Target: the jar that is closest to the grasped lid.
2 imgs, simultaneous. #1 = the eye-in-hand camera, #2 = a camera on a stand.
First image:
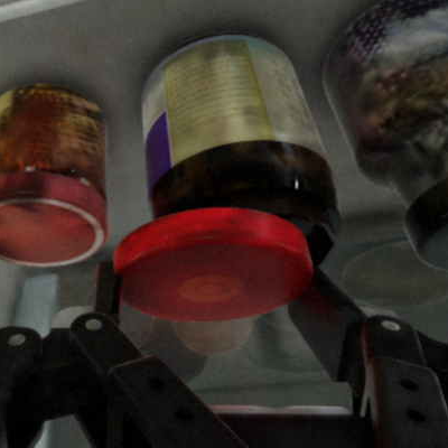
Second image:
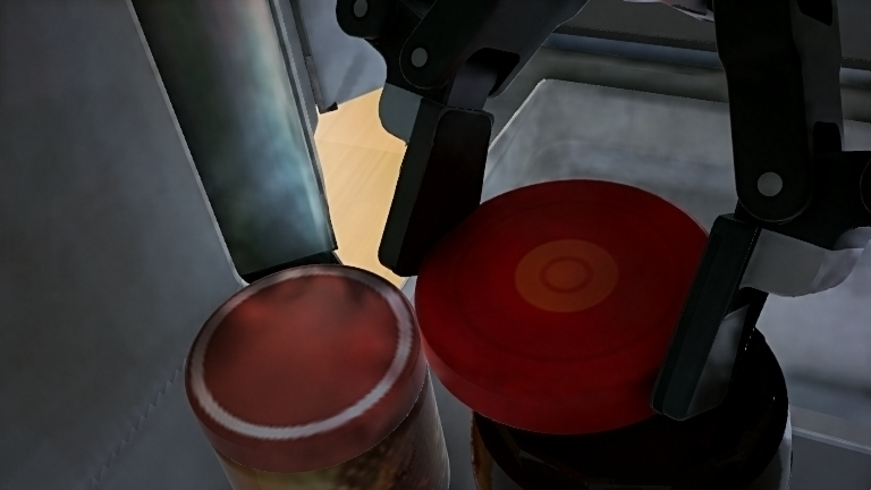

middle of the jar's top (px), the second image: x=625, y=365
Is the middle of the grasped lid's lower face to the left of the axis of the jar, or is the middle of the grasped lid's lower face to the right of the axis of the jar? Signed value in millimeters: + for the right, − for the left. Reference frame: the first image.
-14
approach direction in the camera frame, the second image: [0.14, 0.72, 0.68]
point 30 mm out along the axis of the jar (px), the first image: x=269, y=343
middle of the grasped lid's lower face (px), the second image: x=569, y=311
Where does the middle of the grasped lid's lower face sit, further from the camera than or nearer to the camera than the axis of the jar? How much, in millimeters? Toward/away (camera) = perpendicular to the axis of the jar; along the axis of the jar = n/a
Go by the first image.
9 mm nearer
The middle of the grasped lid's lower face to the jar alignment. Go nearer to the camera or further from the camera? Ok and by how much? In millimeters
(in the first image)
9 mm further
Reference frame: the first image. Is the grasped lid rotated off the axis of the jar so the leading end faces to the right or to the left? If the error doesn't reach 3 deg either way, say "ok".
ok
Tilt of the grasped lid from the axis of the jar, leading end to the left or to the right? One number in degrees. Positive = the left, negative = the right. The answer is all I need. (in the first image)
-1
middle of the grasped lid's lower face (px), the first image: x=207, y=258
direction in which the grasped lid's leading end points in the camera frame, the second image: [0.16, 0.73, 0.67]
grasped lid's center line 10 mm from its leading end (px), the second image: x=566, y=277
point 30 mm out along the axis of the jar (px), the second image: x=624, y=259
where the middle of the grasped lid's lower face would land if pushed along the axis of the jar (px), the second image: x=570, y=319
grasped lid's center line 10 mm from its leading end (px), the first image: x=210, y=286
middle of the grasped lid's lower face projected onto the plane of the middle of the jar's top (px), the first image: x=206, y=252
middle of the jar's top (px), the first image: x=250, y=257
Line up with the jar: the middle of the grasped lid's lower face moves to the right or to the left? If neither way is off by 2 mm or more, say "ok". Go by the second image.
right
